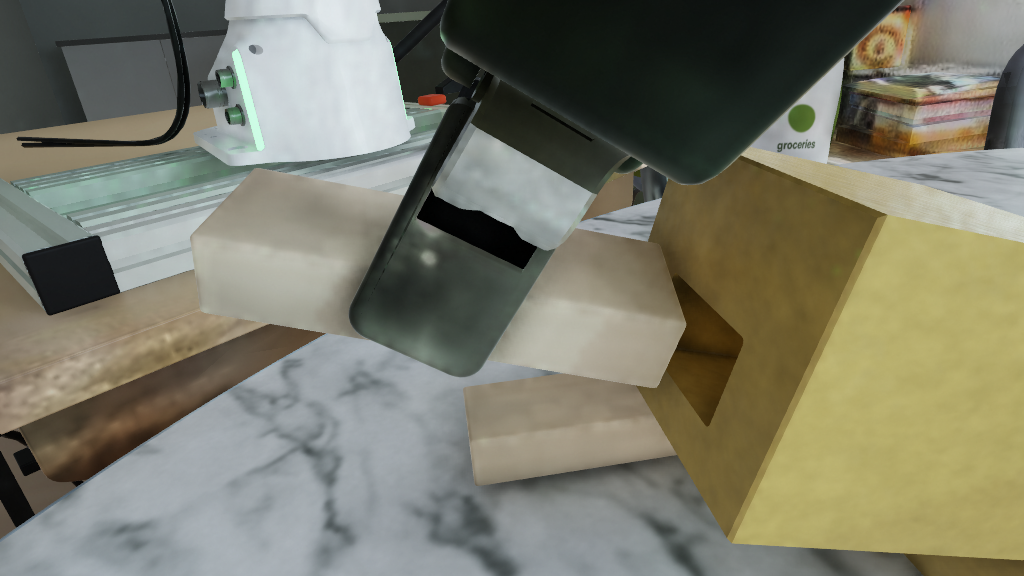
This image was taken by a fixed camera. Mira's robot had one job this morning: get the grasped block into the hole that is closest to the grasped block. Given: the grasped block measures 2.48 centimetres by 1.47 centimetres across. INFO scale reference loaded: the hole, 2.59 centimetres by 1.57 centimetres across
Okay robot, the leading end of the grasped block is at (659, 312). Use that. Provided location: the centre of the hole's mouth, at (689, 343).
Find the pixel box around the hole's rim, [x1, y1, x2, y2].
[648, 271, 745, 429]
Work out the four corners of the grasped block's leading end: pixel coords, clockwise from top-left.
(661, 242), (689, 324), (657, 391), (637, 303)
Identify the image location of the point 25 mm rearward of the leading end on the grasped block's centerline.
(522, 287)
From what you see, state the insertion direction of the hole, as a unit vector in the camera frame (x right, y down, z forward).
[0.97, 0.14, 0.21]
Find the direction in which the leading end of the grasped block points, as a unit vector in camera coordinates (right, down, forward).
[0.98, 0.18, 0.08]
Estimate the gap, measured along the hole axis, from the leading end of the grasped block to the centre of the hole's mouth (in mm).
2.8
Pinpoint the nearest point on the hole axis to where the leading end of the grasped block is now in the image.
(674, 341)
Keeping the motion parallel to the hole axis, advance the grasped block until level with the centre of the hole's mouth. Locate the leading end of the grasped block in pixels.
(674, 314)
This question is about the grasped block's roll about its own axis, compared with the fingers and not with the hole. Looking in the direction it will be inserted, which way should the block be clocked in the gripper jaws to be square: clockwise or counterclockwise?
Counterclockwise
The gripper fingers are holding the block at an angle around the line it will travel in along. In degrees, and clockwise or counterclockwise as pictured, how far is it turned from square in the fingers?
11 degrees, clockwise
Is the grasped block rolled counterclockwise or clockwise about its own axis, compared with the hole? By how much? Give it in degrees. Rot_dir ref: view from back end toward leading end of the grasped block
13 deg clockwise
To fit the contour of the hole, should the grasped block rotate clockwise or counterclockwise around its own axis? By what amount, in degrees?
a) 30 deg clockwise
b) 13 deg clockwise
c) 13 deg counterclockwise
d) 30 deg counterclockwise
c
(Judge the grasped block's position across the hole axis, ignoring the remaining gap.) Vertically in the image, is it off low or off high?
High
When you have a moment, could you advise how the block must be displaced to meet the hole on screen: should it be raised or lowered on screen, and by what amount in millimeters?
Lowered, 4.5 mm
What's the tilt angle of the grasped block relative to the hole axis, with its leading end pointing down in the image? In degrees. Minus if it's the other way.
2
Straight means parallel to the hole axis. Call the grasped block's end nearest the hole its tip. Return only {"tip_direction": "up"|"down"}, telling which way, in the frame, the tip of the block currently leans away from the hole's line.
{"tip_direction": "down"}
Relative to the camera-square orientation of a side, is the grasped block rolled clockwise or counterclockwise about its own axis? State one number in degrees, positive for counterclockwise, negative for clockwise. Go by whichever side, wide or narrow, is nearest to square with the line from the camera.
-35
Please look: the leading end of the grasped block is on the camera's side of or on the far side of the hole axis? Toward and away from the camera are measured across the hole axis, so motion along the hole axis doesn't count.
Far side
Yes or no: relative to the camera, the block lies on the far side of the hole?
Yes
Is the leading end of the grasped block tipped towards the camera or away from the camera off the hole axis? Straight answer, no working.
Towards
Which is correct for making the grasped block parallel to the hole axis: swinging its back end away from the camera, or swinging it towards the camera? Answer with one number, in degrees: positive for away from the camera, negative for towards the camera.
-8
